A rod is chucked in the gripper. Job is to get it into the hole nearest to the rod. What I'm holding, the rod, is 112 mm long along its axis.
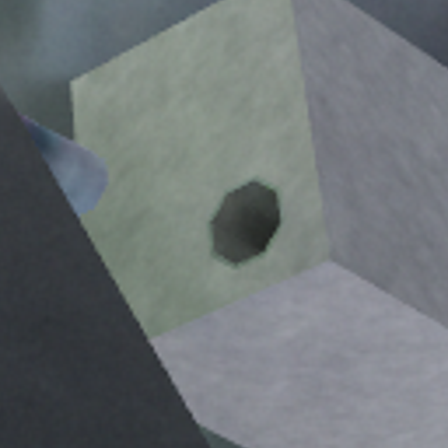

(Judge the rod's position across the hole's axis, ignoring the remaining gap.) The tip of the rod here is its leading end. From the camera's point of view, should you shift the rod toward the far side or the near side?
The far side
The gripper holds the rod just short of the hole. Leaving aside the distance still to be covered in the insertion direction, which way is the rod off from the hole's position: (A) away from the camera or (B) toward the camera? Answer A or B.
B
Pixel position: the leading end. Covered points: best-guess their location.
[83, 184]
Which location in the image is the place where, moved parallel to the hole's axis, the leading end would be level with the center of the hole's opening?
[242, 274]
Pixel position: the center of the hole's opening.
[245, 222]
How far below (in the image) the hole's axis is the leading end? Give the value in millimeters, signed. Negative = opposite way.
3
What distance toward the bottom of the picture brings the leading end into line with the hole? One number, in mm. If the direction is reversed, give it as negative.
-3
